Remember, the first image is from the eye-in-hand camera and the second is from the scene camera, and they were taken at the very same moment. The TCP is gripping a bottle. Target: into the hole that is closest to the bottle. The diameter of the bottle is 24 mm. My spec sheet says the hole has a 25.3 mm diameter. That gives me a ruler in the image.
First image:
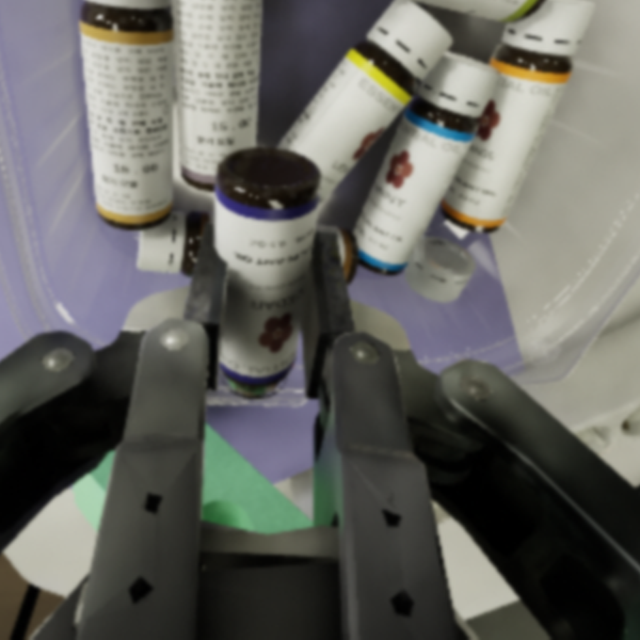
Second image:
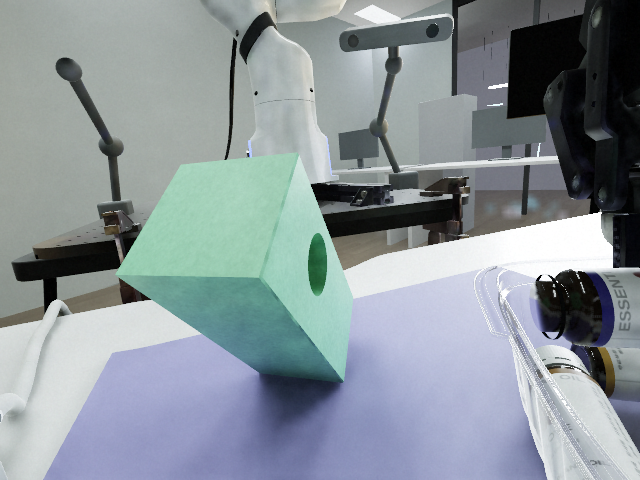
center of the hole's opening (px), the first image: [220, 535]
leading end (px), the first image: [253, 374]
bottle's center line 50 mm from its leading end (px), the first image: [264, 241]
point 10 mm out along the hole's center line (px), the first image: [222, 522]
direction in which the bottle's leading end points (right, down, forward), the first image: [-0.07, 0.83, 0.56]
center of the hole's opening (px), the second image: [318, 264]
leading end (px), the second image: [539, 306]
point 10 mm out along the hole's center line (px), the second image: [342, 264]
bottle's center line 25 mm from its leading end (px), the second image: [631, 307]
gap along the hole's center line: 75.3 mm
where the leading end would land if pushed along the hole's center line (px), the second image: [317, 297]
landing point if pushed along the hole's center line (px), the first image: [231, 500]

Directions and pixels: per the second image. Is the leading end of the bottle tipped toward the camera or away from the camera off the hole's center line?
toward

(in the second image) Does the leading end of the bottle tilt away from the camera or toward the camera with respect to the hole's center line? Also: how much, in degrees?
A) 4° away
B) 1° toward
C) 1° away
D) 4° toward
D

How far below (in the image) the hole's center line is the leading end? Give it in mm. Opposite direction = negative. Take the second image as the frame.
13.1

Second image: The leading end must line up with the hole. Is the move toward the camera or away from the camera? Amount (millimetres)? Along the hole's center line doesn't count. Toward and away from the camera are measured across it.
away, 0.7 mm

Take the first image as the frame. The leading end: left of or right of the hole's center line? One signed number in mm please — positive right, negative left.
2.0

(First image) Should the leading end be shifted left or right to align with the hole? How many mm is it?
left, 2.0 mm

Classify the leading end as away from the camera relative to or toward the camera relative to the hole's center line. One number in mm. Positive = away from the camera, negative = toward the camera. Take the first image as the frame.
13.0

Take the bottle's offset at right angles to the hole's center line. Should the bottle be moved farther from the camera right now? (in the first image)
No
